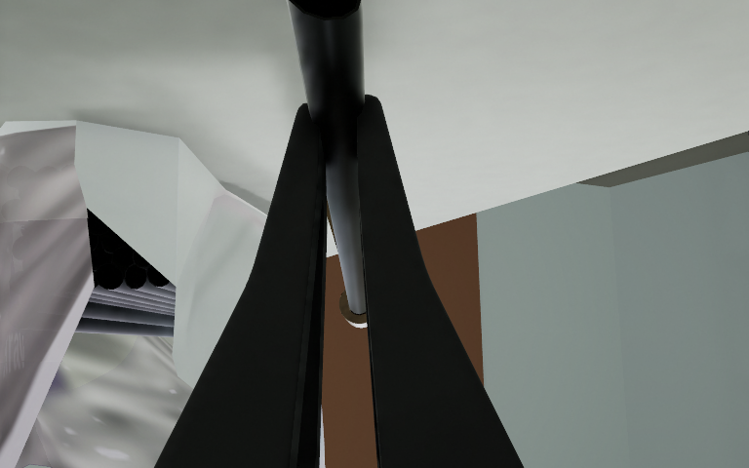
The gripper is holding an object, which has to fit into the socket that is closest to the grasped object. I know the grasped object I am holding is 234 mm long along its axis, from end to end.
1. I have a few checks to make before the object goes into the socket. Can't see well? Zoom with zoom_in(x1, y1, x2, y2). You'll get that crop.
zoom_in(320, 260, 420, 360)
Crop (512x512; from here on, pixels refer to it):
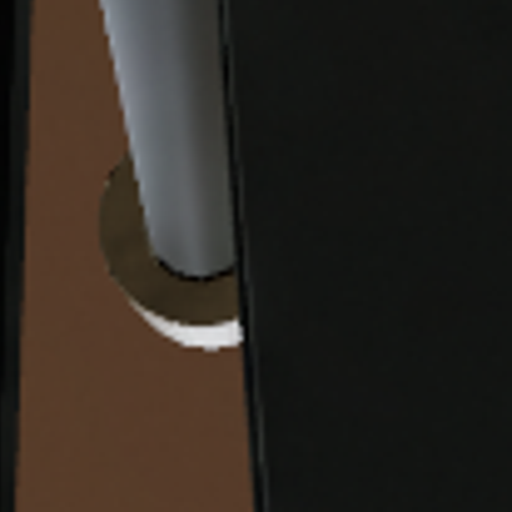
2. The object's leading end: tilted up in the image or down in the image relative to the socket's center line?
Down
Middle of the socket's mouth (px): [201, 223]
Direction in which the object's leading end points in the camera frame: [0.00, 0.25, 0.97]
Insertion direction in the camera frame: [0.00, 0.16, 0.99]
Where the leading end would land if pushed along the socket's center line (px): [201, 228]
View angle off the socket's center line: 4°
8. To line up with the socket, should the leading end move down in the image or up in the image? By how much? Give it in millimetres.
0 mm
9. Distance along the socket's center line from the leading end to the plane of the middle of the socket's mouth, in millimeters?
Unclear when looking along the axis: about 0 to 31 mm. A side view would settle it.
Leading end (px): [200, 224]
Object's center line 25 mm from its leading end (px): [194, 174]
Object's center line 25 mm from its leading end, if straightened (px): [194, 204]
